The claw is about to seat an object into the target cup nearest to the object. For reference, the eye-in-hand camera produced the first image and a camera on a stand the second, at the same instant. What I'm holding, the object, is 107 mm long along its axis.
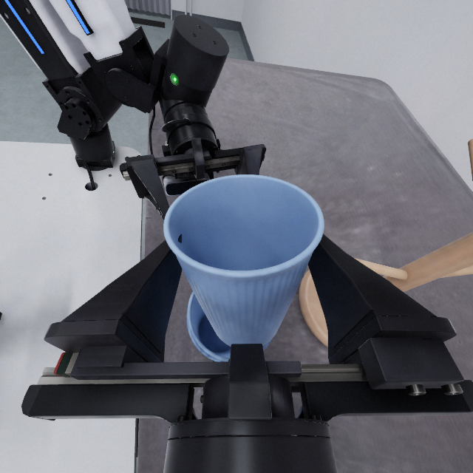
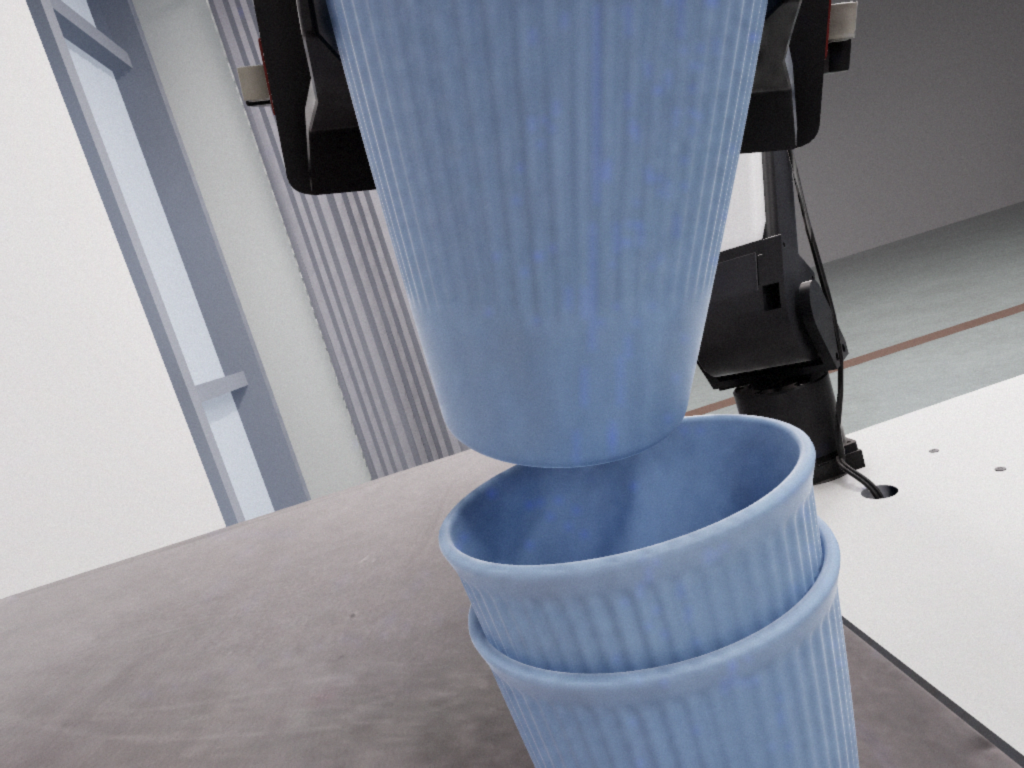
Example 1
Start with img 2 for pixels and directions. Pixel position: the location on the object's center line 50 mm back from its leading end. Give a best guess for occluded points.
(553, 182)
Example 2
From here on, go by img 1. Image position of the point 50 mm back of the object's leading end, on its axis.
(244, 279)
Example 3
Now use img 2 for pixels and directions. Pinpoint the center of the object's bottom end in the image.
(563, 403)
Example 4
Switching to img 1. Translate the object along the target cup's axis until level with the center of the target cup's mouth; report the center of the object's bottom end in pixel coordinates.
(241, 320)
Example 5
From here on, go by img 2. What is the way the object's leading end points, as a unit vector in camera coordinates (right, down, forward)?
[0.07, 0.90, 0.44]
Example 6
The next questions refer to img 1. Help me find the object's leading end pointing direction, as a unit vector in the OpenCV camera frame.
[0.04, 0.73, 0.68]
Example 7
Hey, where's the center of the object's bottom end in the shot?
(245, 316)
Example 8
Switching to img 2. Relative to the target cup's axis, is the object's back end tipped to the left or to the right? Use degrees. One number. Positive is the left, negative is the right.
-13
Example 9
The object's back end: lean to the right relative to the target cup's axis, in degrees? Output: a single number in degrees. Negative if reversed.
13
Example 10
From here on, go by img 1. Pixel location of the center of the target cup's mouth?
(234, 310)
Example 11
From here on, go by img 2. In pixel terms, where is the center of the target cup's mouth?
(614, 477)
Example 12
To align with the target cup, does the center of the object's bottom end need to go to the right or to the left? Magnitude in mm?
Right, 7 mm
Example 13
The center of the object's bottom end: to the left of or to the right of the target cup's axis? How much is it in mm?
Left, 7 mm
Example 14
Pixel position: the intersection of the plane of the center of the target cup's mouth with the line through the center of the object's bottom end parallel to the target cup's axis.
(583, 473)
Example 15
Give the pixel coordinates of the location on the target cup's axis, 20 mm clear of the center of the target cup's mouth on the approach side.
(589, 392)
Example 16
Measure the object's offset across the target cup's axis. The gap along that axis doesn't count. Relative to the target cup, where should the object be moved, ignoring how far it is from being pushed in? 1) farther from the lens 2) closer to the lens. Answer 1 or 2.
2
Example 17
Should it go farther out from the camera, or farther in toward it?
Farther in toward the camera, 8 mm.
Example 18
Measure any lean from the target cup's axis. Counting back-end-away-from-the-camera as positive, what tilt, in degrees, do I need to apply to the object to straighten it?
17 degrees
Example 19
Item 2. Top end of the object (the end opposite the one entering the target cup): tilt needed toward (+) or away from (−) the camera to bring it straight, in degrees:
-17°
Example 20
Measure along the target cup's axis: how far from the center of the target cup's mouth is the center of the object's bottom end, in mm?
18 mm
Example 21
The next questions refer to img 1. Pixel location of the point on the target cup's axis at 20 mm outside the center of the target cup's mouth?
(238, 305)
